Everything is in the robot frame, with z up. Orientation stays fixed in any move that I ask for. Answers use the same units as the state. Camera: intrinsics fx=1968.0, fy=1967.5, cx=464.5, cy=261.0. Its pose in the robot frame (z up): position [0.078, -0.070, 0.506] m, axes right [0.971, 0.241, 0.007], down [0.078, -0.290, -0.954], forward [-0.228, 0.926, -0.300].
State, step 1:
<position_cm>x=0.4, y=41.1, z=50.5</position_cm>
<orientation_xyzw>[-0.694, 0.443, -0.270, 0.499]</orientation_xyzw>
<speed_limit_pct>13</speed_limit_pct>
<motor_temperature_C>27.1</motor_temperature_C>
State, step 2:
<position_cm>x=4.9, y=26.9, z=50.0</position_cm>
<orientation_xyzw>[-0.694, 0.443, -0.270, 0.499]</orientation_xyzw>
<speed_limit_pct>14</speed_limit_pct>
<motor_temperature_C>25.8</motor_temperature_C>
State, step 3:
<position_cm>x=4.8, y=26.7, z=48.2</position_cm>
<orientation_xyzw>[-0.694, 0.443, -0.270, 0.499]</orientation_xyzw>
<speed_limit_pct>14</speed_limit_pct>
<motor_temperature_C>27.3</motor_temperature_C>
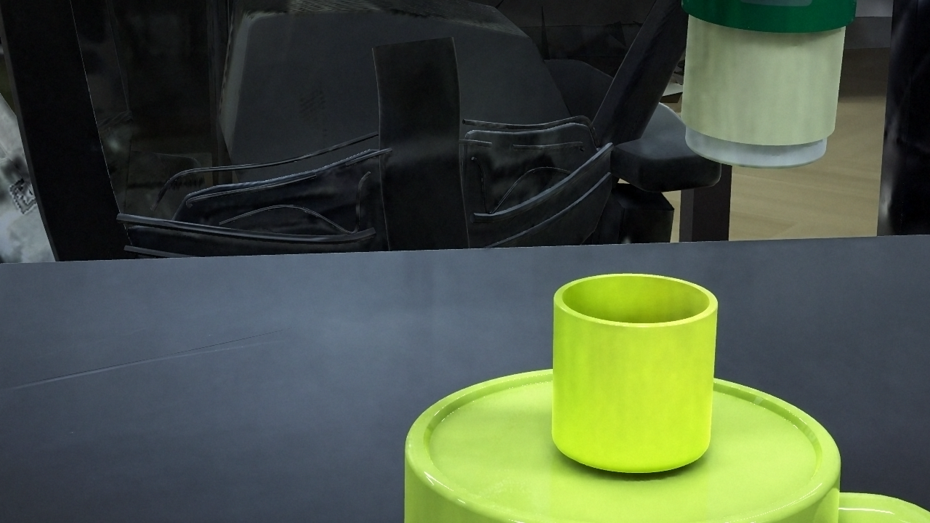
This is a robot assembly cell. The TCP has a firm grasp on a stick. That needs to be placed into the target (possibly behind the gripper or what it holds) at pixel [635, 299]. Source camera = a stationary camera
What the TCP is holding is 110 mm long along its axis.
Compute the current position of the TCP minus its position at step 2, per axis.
x=-0.1, y=-0.2, z=-1.8

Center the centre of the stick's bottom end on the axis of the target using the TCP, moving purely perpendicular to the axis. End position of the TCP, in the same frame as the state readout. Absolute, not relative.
x=2.7, y=27.3, z=48.2

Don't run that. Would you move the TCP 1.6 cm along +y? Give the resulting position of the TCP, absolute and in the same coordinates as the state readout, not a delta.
x=4.8, y=28.3, z=48.2
